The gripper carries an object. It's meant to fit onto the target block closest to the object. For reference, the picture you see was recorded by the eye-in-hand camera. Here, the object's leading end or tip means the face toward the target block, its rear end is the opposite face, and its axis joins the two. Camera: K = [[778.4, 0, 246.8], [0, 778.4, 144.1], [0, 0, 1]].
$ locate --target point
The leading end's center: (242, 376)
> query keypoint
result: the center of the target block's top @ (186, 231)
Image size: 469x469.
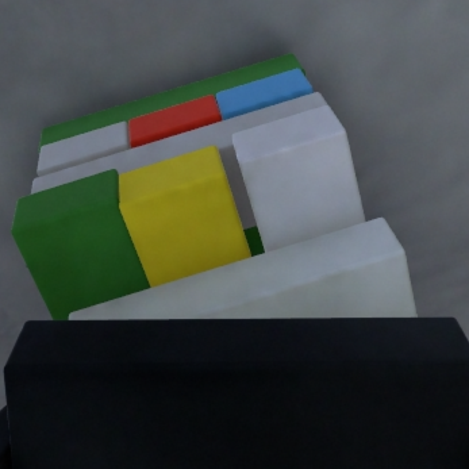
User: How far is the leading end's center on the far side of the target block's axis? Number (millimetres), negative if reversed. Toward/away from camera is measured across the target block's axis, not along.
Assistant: 4.5
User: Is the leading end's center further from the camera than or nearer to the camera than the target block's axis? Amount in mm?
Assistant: Further, 4.5 mm
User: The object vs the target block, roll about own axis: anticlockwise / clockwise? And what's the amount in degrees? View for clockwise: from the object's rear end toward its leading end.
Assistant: Clockwise, 16 degrees
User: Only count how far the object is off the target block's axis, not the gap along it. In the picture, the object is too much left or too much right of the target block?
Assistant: Too much right
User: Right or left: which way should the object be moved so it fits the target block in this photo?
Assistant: left
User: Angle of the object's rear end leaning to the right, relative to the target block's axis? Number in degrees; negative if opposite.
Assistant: -6
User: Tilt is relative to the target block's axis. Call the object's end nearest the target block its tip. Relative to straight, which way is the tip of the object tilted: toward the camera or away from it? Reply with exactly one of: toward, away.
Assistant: away
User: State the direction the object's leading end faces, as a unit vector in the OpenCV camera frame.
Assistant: [-0.03, -0.30, 0.95]
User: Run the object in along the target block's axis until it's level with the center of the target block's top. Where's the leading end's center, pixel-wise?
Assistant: (213, 251)
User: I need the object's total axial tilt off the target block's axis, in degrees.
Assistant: 11 degrees
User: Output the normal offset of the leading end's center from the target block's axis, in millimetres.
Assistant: 5.6 mm
